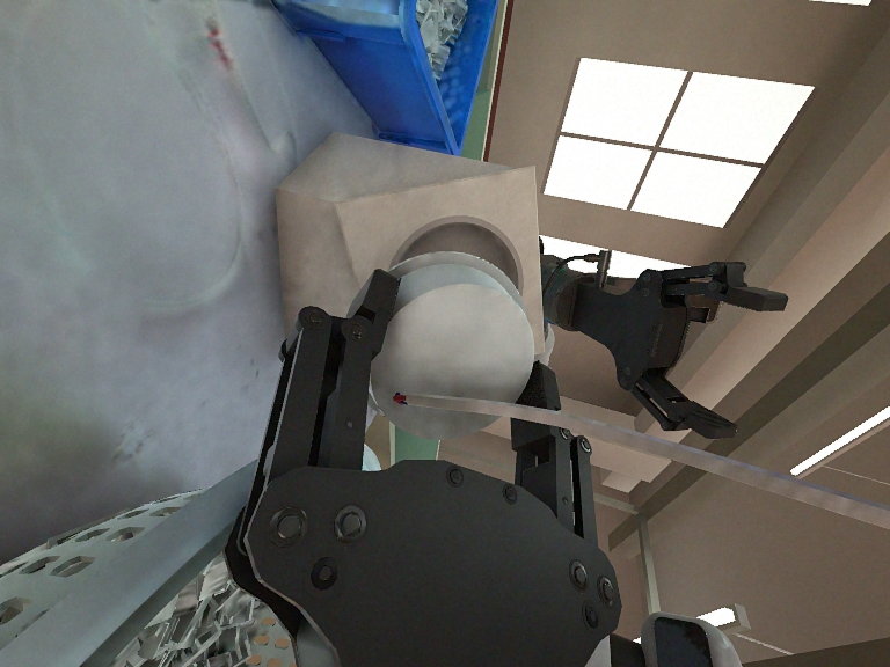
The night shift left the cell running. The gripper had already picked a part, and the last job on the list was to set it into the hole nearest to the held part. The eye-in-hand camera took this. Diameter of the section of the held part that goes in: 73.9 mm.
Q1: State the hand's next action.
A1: Shift the part 26.6 mm right and 5.7 mm up in the image. Then guide it straight in.

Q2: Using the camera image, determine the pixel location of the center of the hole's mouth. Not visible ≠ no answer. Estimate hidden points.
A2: (457, 292)

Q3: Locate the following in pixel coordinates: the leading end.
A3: (441, 345)

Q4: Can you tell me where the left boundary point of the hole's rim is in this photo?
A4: (390, 297)

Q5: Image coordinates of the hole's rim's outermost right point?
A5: (518, 288)

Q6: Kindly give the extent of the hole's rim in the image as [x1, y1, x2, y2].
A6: [390, 222, 518, 354]

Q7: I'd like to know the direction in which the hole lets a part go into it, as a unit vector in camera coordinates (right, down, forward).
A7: [-0.29, -0.34, 0.89]

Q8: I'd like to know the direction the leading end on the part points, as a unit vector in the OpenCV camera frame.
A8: [-0.28, -0.35, 0.89]

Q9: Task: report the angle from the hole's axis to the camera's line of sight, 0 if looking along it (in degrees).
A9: 24 deg

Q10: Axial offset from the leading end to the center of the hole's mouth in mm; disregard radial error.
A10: 58.1 mm

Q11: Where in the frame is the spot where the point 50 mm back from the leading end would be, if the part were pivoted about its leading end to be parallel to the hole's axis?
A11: (495, 416)

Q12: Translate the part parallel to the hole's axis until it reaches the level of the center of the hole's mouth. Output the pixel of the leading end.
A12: (411, 306)

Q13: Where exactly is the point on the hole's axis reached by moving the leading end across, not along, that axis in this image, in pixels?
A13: (503, 325)

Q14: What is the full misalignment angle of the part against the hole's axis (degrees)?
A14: 1 deg
